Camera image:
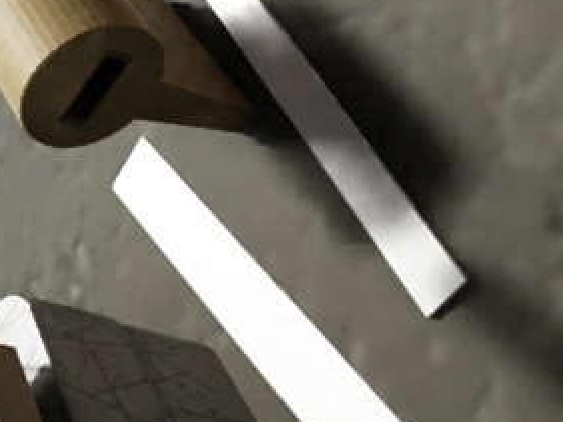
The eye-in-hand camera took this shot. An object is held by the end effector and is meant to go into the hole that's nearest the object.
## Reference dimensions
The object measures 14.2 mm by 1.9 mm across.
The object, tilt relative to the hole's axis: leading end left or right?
left
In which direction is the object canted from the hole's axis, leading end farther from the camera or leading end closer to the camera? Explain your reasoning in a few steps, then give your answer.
If it were straight, the object would be seen about 54° from end-on
It's seen about 46° from end-on
Its rear end leans 54 - 46 = 8° closer to the camera, so its leading end points farther from the camera
=> farther
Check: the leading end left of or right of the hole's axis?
left
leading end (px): (130, 163)
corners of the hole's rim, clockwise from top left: (106, 55), (128, 61), (85, 121), (63, 116)
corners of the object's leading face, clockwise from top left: (142, 137), (148, 138), (118, 189), (112, 188)
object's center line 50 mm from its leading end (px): (249, 303)
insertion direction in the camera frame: [-0.52, -0.57, 0.64]
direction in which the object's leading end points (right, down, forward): [-0.55, -0.42, 0.73]
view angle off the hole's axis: 50 degrees
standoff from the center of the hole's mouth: 24.7 mm
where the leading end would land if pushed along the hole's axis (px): (86, 95)
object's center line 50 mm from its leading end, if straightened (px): (242, 334)
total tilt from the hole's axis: 10 degrees
